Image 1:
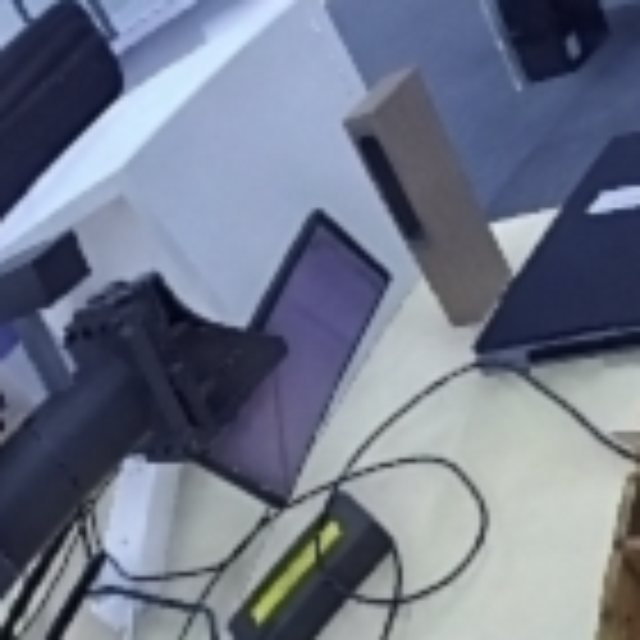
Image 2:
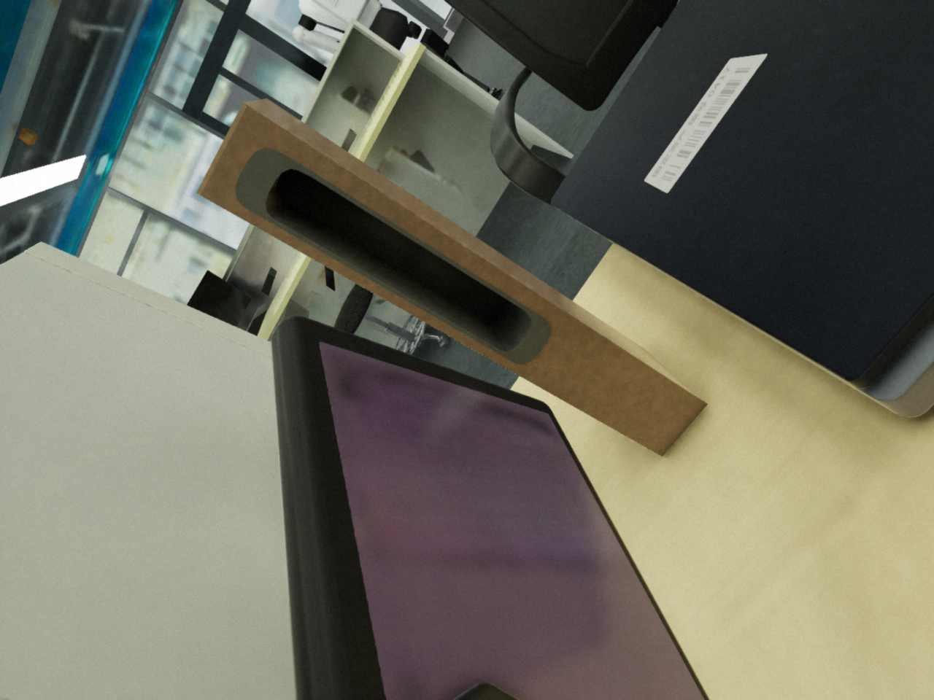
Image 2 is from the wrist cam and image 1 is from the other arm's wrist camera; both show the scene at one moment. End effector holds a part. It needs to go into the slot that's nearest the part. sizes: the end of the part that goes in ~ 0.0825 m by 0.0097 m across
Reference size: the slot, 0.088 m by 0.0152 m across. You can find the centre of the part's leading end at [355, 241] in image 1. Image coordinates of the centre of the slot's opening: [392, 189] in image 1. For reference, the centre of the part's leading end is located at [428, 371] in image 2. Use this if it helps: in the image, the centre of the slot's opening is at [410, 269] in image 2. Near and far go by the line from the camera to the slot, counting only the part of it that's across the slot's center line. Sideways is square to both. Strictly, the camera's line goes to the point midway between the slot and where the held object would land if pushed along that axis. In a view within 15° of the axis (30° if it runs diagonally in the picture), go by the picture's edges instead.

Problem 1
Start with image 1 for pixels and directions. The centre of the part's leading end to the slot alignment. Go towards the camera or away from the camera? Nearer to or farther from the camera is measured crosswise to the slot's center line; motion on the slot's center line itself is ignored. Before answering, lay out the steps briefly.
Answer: Image 1: leading end at [355, 241], slot at [392, 189]
Image 2: leading end at [428, 371], slot at [410, 269]
Let g be the gap along the axis, d the offset away from image 1's camera, and s the offset to the right in image 1
s ≈ 1.3 mm
In image 1 it looks 37.2 mm out along the axis: 0.73 g + 0.69 d = 37.2
In image 2 it looks 25.6 mm out along the axis: 0.3 g + 0.88 d + 0.36 s = 25.6
Solving: g = 35.4 mm, d = 16.5 mm
Answer: towards

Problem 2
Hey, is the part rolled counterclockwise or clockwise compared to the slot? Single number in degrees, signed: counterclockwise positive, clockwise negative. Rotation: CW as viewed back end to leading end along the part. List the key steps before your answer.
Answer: Across its leading end, its midline runs from [317, 206] to [390, 274]
Matched to the slot, that would run from [318, 206] to [389, 275]
So it's rolled about 2° counterclockwise
Answer: 2

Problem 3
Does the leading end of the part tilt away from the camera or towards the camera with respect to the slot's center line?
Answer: towards
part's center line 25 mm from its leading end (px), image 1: [335, 276]
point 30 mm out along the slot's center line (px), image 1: [369, 219]
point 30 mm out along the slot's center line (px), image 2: [423, 303]
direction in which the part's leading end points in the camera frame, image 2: [-0.29, -0.65, 0.70]
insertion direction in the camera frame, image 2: [-0.20, -0.41, 0.89]
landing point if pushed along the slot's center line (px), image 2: [413, 319]
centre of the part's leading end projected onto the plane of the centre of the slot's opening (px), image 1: [382, 205]

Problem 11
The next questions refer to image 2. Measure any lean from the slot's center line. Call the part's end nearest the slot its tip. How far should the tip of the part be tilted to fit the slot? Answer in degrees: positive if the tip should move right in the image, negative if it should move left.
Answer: +2°

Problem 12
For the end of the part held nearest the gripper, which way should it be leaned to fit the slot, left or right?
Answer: left
